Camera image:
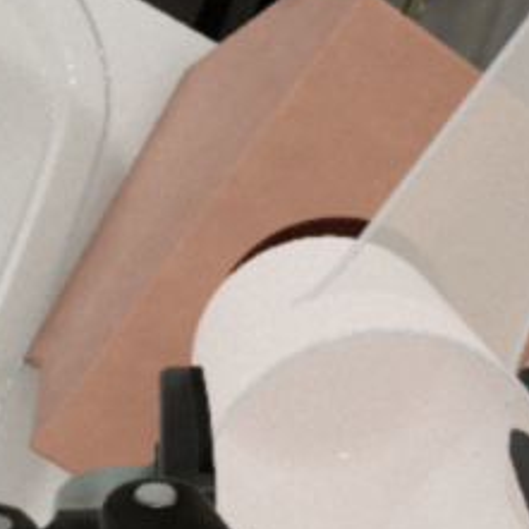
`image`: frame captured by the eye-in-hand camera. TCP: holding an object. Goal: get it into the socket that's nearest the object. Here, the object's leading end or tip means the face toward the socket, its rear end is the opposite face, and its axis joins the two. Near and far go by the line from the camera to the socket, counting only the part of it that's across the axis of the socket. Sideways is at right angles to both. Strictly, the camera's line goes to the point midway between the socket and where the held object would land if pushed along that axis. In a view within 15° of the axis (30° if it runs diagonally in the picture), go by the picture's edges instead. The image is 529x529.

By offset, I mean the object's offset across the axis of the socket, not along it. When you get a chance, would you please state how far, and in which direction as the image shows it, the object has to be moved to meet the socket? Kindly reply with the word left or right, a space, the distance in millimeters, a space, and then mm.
right 3.4 mm

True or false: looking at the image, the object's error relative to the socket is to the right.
False

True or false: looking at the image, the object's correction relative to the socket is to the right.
True

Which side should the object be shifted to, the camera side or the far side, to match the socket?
The far side, 6.6 mm.

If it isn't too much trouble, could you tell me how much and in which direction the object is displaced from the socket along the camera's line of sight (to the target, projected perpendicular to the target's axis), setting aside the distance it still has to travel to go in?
6.6 mm toward the camera

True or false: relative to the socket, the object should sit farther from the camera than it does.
True
